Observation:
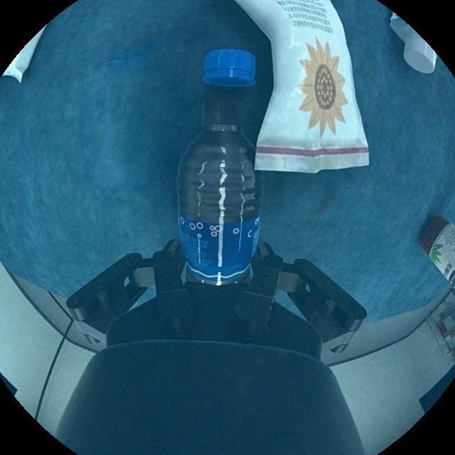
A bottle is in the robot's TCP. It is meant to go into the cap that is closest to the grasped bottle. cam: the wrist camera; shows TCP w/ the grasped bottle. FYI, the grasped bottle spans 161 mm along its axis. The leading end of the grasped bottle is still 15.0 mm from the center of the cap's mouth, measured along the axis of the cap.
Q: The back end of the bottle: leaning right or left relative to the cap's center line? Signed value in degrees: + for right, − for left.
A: +1
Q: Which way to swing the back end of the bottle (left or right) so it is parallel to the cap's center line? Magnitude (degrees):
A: left, 1°
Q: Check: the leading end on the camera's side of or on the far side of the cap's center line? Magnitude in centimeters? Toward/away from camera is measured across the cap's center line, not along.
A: Unclear from this view: probably between 1.2 cm to the camera's side and 0.2 cm to the far side. A closer look or another angle would help.
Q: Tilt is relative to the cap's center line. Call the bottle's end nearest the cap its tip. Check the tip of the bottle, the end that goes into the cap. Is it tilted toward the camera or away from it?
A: Away from it
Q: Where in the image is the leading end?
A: [223, 103]
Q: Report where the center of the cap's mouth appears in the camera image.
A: [229, 82]
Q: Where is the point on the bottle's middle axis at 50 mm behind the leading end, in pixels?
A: [220, 181]
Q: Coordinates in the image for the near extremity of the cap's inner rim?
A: [229, 77]
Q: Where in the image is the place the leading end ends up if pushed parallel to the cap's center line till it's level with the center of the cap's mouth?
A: [224, 80]
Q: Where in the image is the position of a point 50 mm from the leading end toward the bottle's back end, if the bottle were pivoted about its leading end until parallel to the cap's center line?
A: [219, 179]
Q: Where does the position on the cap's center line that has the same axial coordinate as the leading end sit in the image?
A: [227, 104]
